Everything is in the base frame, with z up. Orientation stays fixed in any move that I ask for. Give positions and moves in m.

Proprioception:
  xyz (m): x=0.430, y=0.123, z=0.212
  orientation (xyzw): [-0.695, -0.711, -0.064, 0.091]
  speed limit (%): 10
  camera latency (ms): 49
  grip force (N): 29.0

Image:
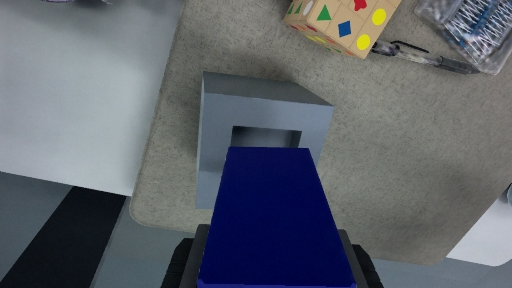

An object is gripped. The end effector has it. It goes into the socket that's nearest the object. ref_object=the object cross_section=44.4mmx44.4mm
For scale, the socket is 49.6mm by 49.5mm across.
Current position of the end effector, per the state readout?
x=0.430, y=0.123, z=0.212

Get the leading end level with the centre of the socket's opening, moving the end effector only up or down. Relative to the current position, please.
x=0.000, y=0.000, z=-0.033
